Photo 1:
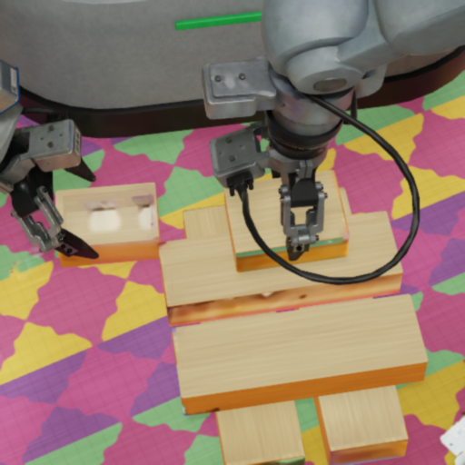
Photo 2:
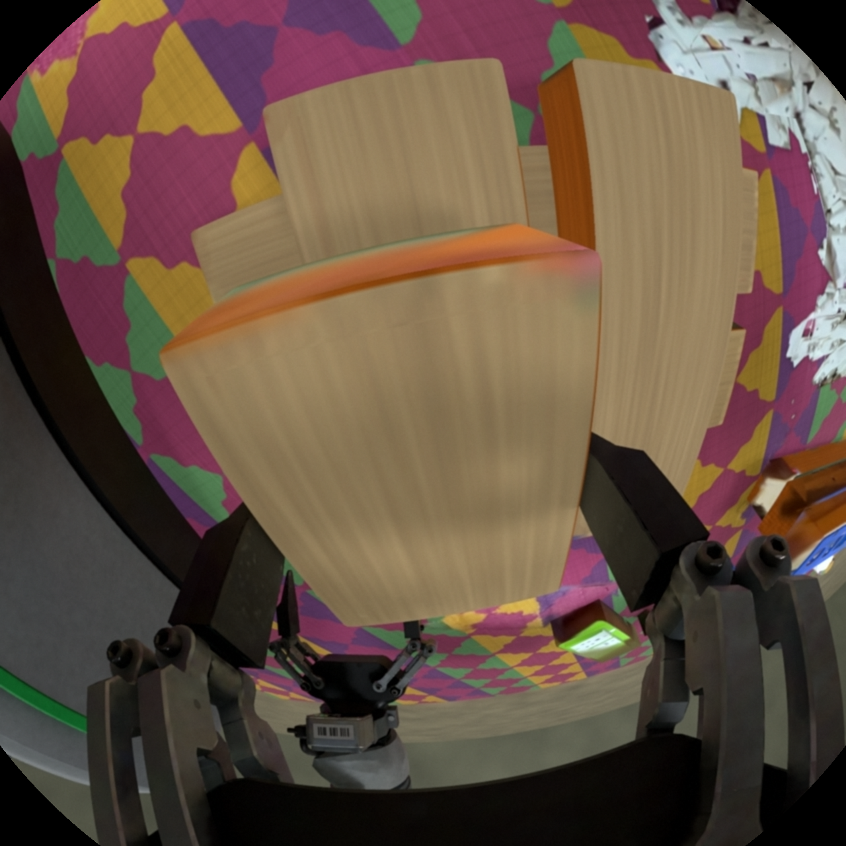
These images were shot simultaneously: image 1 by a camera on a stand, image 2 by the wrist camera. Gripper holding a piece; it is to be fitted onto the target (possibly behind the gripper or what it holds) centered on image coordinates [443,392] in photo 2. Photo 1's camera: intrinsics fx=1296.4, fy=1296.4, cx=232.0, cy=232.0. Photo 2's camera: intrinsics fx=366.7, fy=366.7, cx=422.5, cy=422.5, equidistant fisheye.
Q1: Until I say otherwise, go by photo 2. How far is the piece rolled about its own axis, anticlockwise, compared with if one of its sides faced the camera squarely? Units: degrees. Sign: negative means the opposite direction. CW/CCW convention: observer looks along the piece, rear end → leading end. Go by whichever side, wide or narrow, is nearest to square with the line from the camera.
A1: 6
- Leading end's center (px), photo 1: [285, 231]

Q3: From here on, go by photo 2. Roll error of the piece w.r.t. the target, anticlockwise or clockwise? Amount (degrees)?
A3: 0 degrees

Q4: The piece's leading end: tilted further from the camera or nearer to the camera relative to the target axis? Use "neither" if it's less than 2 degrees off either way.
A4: neither
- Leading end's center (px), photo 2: [413, 424]
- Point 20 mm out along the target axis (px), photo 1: [279, 246]
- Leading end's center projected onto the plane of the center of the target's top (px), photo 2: [413, 379]
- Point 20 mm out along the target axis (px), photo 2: [448, 422]
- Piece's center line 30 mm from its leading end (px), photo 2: [421, 495]

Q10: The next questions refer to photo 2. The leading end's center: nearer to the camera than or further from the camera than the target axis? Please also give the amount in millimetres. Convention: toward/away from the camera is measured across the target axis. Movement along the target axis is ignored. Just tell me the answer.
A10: Nearer, 7 mm

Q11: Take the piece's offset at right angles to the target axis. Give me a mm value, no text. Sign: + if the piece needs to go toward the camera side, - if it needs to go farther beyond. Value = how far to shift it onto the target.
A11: -7
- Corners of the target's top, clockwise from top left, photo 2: [259, 107], [501, 56], [535, 550], [409, 569]
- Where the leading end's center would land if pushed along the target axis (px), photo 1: [285, 247]
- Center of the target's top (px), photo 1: [279, 257]
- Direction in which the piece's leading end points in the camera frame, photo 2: [-0.08, -0.59, 0.81]

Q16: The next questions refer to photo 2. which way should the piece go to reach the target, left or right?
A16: right

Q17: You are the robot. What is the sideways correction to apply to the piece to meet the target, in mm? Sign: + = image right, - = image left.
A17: +11 mm

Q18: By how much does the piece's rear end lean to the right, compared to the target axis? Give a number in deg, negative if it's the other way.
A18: 3

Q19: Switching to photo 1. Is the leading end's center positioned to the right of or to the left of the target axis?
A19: Right

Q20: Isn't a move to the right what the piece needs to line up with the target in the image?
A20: No
